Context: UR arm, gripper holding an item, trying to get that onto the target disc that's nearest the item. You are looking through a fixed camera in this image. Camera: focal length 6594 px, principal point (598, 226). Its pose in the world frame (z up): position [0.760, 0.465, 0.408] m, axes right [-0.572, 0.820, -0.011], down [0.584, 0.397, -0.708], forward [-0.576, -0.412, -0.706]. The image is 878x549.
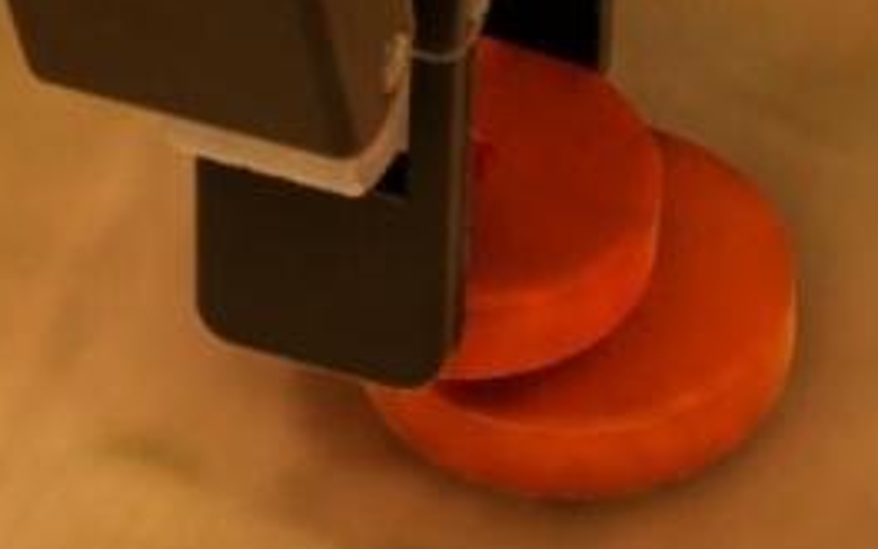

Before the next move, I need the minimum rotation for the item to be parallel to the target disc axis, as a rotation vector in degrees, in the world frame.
[2, 7, 0]
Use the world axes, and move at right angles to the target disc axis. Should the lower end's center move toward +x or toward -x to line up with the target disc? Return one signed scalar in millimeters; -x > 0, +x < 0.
8
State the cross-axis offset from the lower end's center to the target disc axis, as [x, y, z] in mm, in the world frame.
[-7.7, 8.2, 0.0]
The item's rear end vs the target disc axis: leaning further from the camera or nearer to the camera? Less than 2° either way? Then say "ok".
Further
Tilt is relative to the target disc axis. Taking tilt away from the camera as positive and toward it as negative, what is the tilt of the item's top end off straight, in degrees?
+4°
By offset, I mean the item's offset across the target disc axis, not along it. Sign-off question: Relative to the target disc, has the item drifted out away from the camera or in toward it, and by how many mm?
In toward the camera, 1 mm
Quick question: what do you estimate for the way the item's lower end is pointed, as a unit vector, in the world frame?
[0.12, -0.04, -0.99]
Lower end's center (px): (440, 239)
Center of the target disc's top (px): (573, 266)
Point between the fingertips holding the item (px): (410, 218)
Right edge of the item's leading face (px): (653, 250)
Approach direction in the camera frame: [0.01, 0.71, 0.71]
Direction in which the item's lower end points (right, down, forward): [-0.09, 0.76, 0.65]
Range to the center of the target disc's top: 56.1 cm
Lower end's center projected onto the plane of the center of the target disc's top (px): (441, 281)
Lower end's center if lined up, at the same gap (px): (572, 224)
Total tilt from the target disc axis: 7°
